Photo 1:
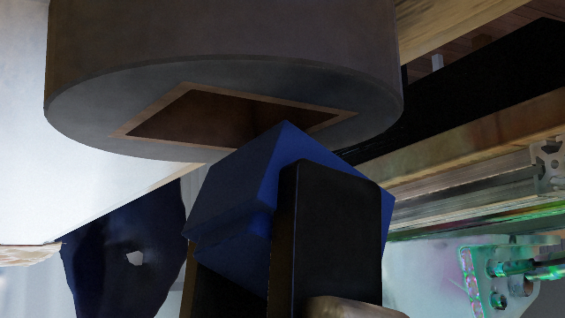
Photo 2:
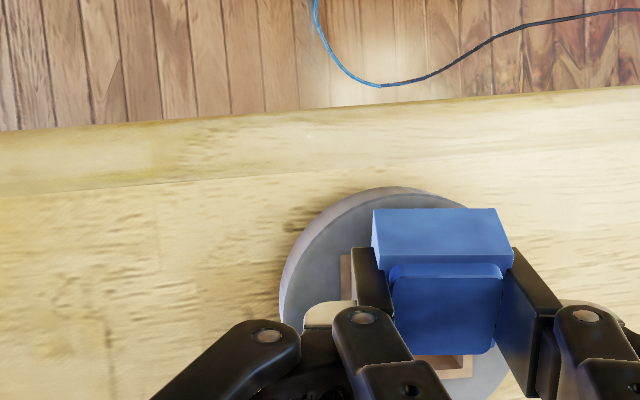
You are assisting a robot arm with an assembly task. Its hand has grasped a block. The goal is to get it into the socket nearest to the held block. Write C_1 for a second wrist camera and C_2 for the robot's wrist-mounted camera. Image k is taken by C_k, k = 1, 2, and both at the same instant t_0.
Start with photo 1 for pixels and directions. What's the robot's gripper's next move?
Swing the block's rear end 19° to the right and 21° further from the camera, pivoting on its leading end. Move the block 15.0 mm to the left and 13.9 mm nearer to the camera. Then slide it straight in.
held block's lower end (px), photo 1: [299, 181]
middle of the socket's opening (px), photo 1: [228, 125]
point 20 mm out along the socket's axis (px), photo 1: [230, 220]
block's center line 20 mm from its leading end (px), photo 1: [273, 258]
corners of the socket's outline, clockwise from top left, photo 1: [124, 135], [191, 88], [340, 114], [254, 150]
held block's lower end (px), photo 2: [428, 255]
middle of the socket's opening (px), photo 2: [407, 317]
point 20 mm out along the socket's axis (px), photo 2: [427, 340]
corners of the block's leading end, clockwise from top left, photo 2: [373, 208], [495, 207], [478, 298], [368, 299]
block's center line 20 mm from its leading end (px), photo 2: [441, 307]
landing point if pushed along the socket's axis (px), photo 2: [419, 248]
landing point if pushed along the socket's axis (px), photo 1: [297, 140]
